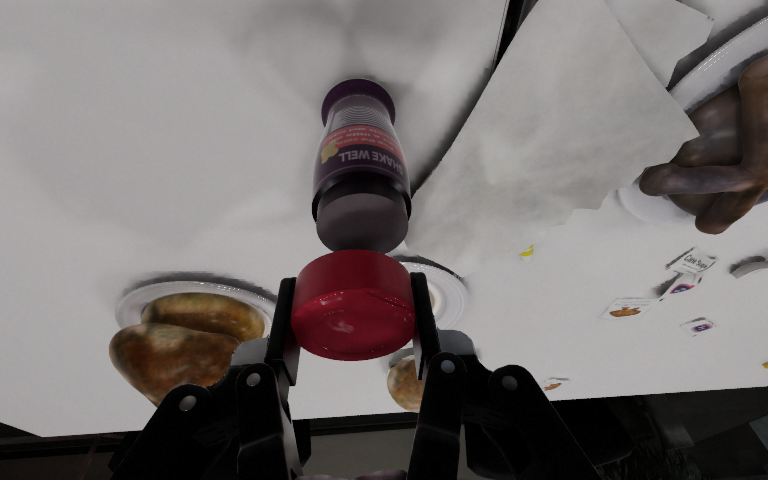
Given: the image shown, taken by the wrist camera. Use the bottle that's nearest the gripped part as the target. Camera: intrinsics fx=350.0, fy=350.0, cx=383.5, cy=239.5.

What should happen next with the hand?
Tilt the gripped part's tail end 3.3 degrees to the far side, pivoting on its leading end. Shift the gripped part 4.2 mm right and 10.3 mm to the near side. Then guide it straight on.

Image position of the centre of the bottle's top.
[362, 229]

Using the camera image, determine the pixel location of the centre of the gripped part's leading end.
[354, 289]

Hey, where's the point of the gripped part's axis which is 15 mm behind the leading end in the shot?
[354, 319]

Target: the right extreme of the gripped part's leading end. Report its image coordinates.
[412, 287]

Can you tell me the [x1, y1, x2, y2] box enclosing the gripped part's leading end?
[295, 248, 412, 321]

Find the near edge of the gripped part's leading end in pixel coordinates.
[353, 248]

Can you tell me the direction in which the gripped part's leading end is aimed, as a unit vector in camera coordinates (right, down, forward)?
[-0.07, -0.69, 0.72]

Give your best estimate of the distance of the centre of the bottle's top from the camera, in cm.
16.0 cm

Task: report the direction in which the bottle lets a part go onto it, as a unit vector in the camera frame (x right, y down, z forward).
[-0.07, -0.73, 0.68]

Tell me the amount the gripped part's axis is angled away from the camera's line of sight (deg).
51.8 degrees

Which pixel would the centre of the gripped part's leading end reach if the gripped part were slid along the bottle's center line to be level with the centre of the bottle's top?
[354, 244]
